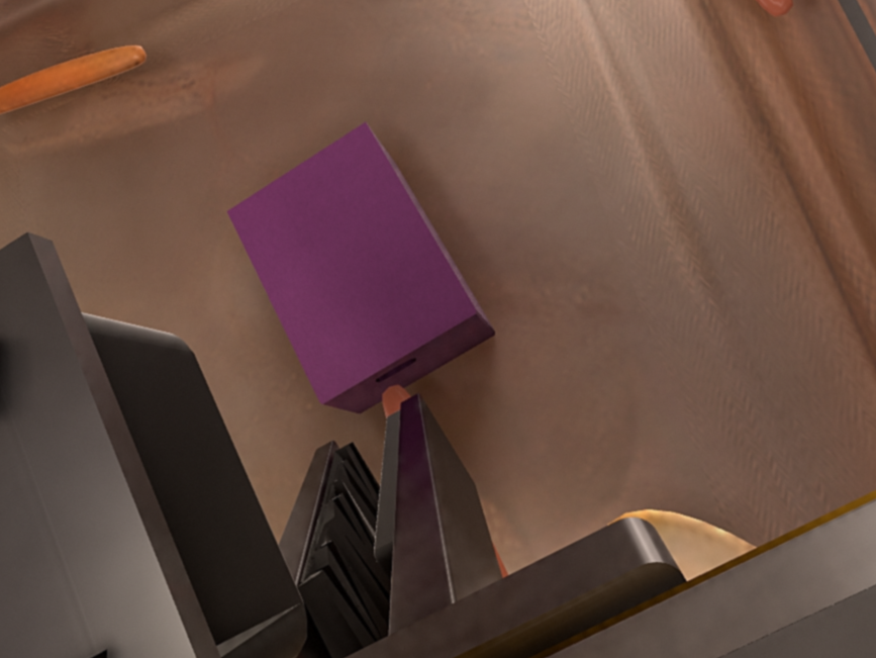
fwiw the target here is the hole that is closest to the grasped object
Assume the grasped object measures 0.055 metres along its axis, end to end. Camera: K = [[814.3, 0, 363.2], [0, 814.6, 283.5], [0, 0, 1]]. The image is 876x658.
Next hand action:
Swing the grasped object's back end 10.1 deg farther from the camera, pivoting on its leading end. Shift the grasped object 2.6 mm right and 3.2 mm closer to the camera. Then slide it straight in.
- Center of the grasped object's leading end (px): (389, 387)
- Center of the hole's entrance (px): (396, 370)
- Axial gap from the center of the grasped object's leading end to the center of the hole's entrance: 1.6 mm
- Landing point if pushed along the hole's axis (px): (385, 380)
